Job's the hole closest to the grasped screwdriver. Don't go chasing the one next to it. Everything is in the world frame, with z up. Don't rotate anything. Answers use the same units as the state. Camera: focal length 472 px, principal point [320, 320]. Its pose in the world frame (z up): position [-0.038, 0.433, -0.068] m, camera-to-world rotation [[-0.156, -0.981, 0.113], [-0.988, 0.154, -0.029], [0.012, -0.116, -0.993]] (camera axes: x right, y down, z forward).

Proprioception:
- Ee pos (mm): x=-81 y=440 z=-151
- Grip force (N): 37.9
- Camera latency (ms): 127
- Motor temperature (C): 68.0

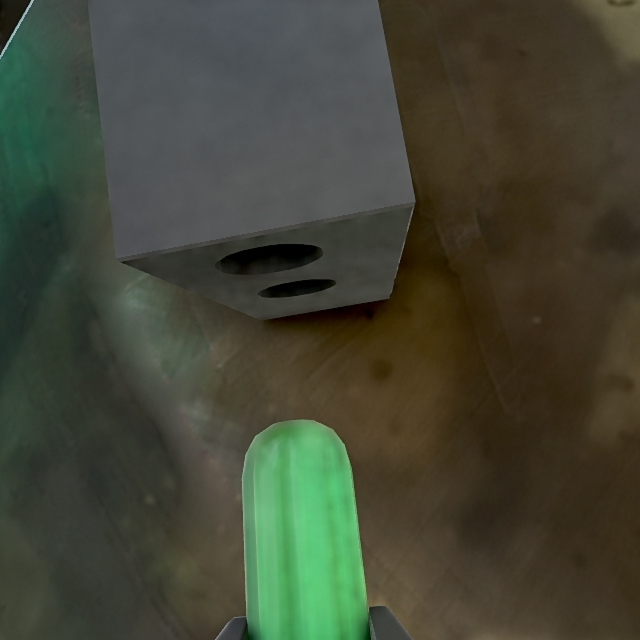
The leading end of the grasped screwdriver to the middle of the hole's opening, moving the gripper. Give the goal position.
x=-50 y=440 z=-150
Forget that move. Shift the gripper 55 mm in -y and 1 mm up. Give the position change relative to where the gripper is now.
x=0 y=-55 z=1
